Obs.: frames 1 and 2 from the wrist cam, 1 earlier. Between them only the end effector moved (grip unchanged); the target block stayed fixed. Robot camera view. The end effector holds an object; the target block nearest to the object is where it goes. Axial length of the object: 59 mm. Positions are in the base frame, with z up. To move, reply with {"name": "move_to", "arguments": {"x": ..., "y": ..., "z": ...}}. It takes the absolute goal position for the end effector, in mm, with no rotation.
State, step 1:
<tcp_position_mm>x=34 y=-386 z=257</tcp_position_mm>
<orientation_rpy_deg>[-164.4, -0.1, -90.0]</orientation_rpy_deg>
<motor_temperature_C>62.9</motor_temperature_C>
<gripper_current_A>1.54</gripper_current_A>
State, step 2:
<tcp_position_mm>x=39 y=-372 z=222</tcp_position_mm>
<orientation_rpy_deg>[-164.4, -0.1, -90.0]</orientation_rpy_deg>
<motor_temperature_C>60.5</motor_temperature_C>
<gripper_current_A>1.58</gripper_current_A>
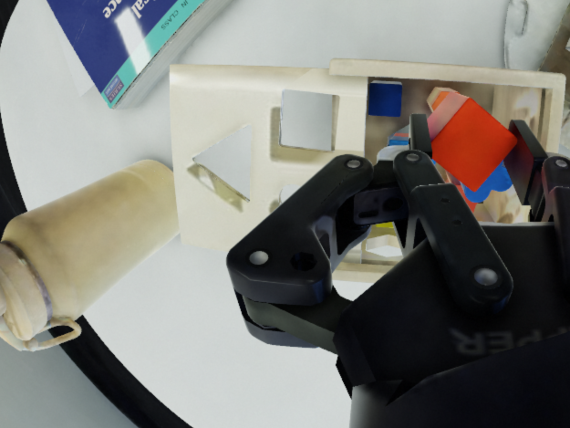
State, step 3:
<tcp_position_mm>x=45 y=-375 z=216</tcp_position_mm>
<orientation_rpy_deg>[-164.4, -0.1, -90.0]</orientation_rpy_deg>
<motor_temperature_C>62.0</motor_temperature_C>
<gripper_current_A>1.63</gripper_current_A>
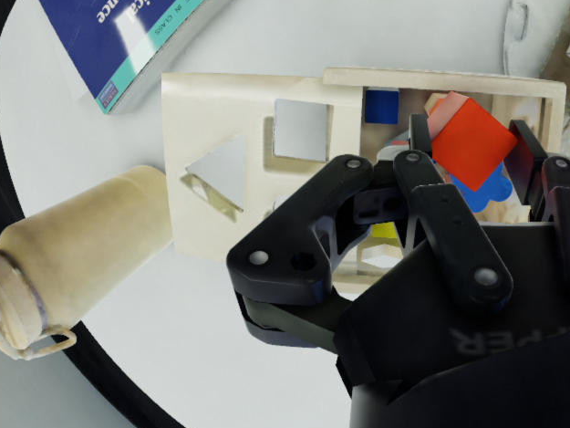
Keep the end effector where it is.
{"name": "move_to", "arguments": {"x": 45, "y": -375, "z": 216}}
